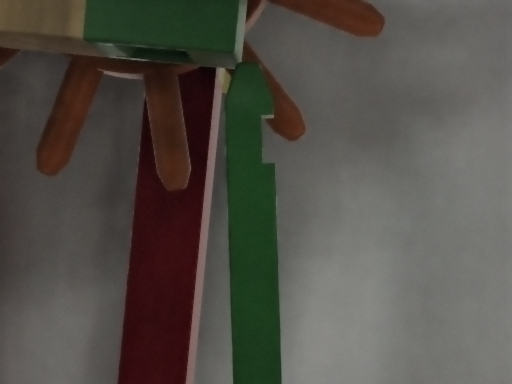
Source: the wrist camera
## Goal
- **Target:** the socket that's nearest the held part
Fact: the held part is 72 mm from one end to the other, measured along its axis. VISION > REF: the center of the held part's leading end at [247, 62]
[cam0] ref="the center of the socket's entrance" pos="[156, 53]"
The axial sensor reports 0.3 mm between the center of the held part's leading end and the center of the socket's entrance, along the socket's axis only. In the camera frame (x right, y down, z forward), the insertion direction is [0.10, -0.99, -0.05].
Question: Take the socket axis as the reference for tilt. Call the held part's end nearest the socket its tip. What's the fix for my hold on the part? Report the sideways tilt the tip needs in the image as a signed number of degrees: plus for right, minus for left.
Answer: 7.1°

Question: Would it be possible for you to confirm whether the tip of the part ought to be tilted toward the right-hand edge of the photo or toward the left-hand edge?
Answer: It ought to be tilted toward the right-hand edge.

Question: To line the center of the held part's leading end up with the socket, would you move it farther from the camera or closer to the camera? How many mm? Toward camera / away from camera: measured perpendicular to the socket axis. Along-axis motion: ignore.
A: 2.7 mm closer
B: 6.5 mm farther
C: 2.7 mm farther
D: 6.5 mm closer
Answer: C

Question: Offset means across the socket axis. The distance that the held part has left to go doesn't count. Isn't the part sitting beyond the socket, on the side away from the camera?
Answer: No

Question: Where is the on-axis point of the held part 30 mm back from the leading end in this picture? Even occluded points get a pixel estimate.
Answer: [256, 350]

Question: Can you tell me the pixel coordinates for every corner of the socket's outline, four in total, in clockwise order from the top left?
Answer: [120, 46], [181, 51], [189, 61], [133, 56]

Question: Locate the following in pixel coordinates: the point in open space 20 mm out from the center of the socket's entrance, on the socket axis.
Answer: [140, 241]

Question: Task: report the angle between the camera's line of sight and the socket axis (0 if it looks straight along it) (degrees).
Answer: 80.3°

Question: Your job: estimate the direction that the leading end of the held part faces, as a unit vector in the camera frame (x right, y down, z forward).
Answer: [-0.03, -1.00, -0.04]

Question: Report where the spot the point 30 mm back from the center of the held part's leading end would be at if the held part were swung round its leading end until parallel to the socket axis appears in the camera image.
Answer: [221, 348]

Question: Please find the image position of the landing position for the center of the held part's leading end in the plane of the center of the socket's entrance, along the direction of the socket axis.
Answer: [248, 59]

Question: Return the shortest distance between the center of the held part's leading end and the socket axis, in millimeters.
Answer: 9.9 mm
